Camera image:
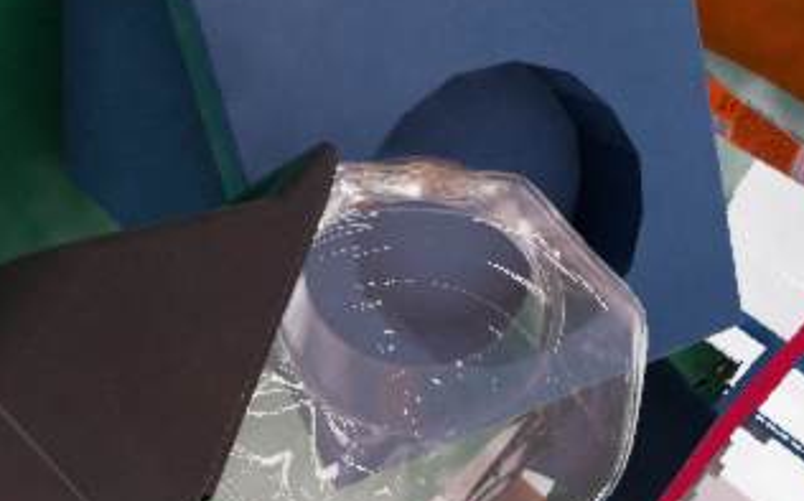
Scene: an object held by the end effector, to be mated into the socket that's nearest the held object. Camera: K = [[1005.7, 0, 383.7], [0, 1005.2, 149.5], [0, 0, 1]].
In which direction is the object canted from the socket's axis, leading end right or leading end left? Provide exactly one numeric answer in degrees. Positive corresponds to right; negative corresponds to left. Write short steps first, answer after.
Leading end at (416, 268)
30 mm back along its center line: (411, 363)
If it were straight, that would be at (484, 334)
The difference has a component of 67.7 px left
At about 6.54 px/mm, that's 67.7 / 6.54 = 10.4 mm
Its rear end leans asin(10.4 / 30) = 20° that way, so its leading end points right
Answer: 20
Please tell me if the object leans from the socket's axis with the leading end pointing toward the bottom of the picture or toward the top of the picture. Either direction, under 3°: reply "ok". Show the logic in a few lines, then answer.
Leading end at (416, 268)
30 mm back along its center line: (411, 363)
If it were straight, that would be at (484, 334)
The difference has a component of 25.4 px toward the bottom of the picture
At about 6.44 px/mm, that's 25.4 / 6.44 = 3.9 mm
Its rear end leans asin(3.9 / 30) = 7° that way, so its leading end points toward the top of the picture
Answer: up
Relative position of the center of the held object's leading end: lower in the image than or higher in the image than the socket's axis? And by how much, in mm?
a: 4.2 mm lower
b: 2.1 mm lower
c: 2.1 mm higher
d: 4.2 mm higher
a
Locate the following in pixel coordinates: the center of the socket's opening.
(504, 220)
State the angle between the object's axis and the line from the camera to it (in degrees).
27
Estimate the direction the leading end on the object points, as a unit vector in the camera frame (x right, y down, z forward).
[0.05, -0.35, 0.94]
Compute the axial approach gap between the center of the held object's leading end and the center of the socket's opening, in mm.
8.5
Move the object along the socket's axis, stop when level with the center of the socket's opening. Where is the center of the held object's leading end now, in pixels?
(400, 252)
